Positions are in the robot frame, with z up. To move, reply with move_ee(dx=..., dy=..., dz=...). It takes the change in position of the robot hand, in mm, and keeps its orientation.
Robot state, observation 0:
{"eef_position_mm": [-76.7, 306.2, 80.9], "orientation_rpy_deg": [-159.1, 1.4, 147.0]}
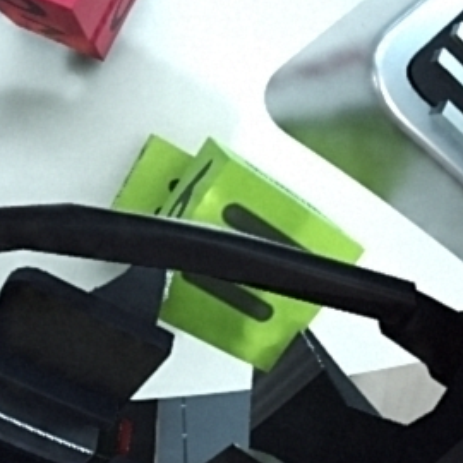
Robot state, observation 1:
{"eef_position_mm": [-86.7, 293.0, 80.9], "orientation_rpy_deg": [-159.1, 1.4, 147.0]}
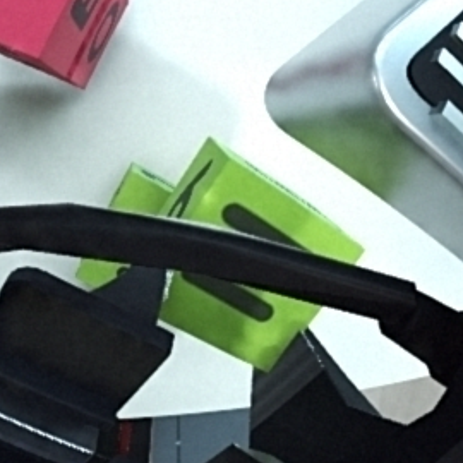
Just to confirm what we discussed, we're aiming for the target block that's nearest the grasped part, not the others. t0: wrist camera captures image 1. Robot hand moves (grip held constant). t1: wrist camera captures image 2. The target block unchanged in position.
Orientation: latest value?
[-159.1, 1.4, 147.0]

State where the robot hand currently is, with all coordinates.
[-86.7, 293.0, 80.9]

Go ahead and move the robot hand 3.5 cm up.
move_ee(dx=0.0, dy=0.0, dz=35.0)
